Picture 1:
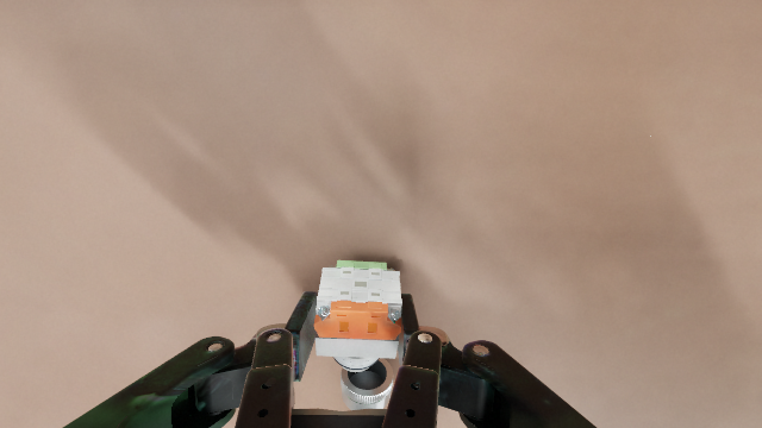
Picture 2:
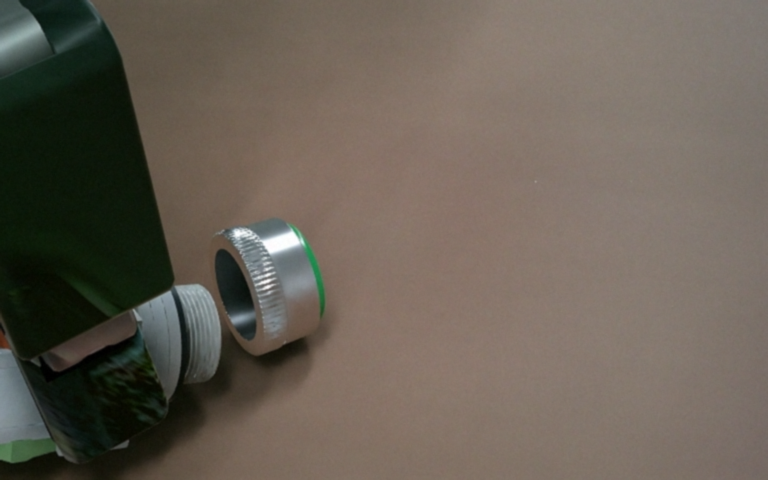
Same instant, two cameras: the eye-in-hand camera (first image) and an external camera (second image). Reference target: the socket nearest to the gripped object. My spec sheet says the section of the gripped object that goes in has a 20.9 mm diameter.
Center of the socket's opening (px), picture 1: [367, 372]
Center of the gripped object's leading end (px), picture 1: [356, 353]
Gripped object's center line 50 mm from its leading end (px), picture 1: [360, 291]
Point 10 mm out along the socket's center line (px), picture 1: [368, 358]
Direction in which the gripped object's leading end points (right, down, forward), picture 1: [-0.08, 0.81, 0.59]
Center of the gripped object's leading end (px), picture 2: [201, 332]
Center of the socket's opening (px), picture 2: [235, 294]
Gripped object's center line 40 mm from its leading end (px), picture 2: [16, 350]
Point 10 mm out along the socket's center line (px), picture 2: [193, 308]
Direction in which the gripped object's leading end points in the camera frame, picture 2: [0.86, -0.05, 0.51]
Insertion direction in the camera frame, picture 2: [0.86, -0.29, 0.41]
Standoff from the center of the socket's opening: 11 mm
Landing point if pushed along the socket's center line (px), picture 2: [248, 316]
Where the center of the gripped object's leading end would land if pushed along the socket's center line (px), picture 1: [355, 369]
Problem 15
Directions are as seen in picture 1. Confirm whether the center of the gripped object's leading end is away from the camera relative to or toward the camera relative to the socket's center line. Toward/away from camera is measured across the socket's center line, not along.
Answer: Away
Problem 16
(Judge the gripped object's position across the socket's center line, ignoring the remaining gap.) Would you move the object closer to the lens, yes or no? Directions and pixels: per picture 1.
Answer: Yes
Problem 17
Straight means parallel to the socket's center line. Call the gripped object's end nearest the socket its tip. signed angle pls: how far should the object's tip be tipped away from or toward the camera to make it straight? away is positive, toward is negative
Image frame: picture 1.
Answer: -15°
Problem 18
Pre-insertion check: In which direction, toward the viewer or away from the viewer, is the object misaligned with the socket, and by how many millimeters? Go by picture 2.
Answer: Toward the viewer, 4 mm
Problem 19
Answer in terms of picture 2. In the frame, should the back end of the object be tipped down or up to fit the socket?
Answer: down
